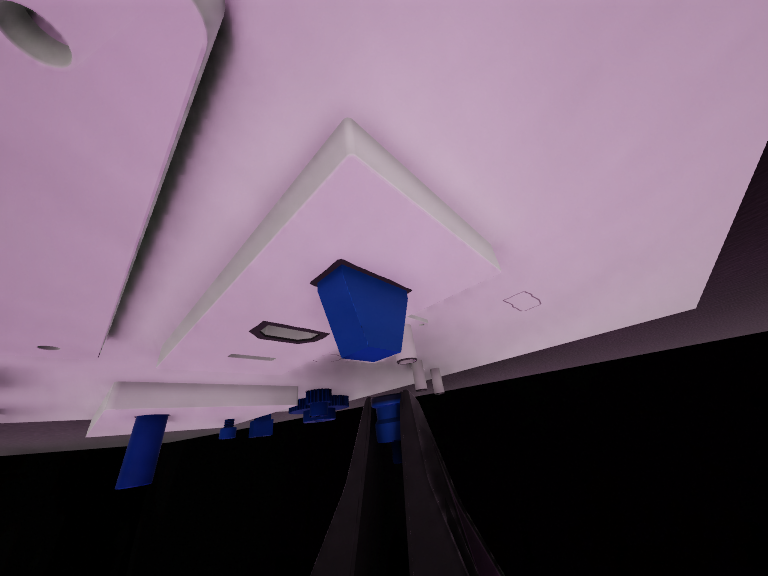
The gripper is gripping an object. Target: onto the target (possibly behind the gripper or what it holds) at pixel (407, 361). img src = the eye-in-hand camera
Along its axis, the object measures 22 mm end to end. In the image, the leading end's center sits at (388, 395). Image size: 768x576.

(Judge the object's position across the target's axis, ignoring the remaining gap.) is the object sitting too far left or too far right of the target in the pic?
too far left
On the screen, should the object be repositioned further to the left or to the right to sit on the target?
It should be repositioned further to the right.
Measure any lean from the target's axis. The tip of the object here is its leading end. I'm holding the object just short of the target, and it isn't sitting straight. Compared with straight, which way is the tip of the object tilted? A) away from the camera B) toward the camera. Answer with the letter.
B
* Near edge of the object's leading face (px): (387, 394)
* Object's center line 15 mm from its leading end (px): (395, 440)
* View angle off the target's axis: 77°
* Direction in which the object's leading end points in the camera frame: [-0.15, -0.89, 0.43]
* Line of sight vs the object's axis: 87°
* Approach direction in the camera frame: [-0.12, -0.87, 0.48]
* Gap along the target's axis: 11.5 mm
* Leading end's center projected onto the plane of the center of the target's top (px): (384, 364)
